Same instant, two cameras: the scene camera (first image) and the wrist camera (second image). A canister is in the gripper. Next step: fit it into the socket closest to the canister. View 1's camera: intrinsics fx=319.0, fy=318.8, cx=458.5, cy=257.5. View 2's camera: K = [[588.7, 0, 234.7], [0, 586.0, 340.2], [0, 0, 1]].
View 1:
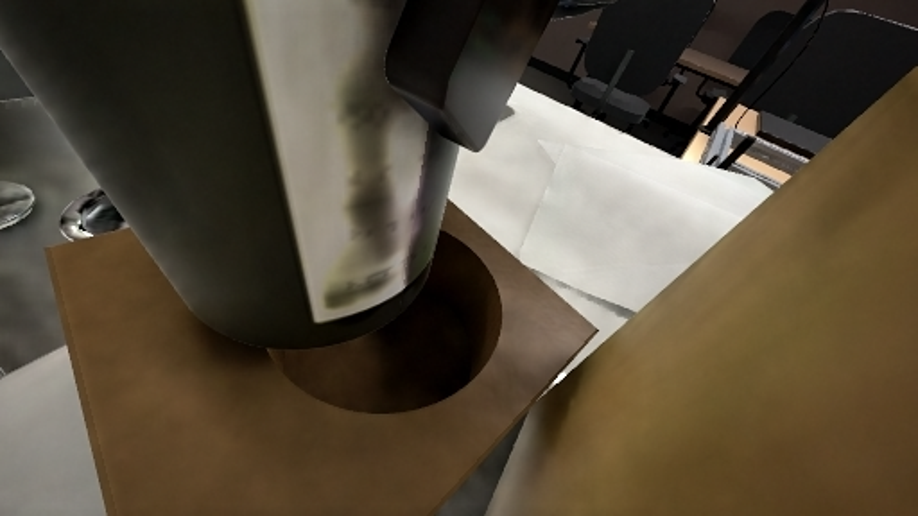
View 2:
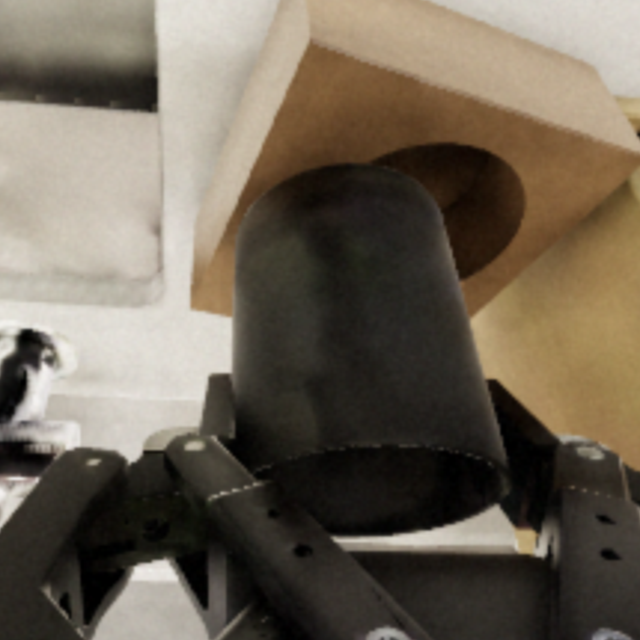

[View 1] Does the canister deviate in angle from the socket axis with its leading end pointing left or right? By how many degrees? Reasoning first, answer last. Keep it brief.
Leading end at (320, 251)
50 mm back along its center line: (294, 59)
If it were straight, that would be at (300, 59)
The difference has a component of 5.1 px left
At about 6.31 px/mm, that's 5.1 / 6.31 = 0.8 mm
Its tail end leans asin(0.8 / 50) = 1° that way, so its leading end points right
So: 1 degree right

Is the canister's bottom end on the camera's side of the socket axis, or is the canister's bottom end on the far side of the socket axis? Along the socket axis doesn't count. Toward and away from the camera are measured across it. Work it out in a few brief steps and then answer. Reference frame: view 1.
View 1: leading end at (320, 251), socket at (393, 292)
View 2: leading end at (335, 241), socket at (413, 231)
Let g be the gap along the axis, d the offset away from view 1's camera, and s the offset to the right in view 1
s ≈ -19.8 mm
In view 1 it looks 9.2 mm out along the axis: 0.6 g + 0.79 d + 0.14 s = 9.2
In view 2 it looks -3.4 mm out along the axis: 0.73 g - 0.65 d - 0.21 s = -3.4
Solving: g = 1.9 mm, d = 13.7 mm
So: far side

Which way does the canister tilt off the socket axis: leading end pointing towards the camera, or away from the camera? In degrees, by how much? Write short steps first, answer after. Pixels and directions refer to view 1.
If it were straight, the canister would be seen about 44° from end-on
It's seen about 43° from end-on
Its tail end leans 44 - 43 = 1° towards the camera, so its leading end points away from the camera
So: 1 degree away
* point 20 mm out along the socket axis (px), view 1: (400, 242)
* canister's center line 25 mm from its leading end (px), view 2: (343, 304)
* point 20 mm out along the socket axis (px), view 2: (424, 280)
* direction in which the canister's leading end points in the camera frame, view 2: [0.01, -0.83, 0.56]
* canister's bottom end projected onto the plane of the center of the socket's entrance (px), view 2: (335, 236)
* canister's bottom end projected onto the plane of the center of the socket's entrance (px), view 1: (321, 255)

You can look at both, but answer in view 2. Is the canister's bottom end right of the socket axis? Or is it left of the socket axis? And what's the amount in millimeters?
23.6 mm left

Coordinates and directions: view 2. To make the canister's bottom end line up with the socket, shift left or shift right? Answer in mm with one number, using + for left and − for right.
-23.6
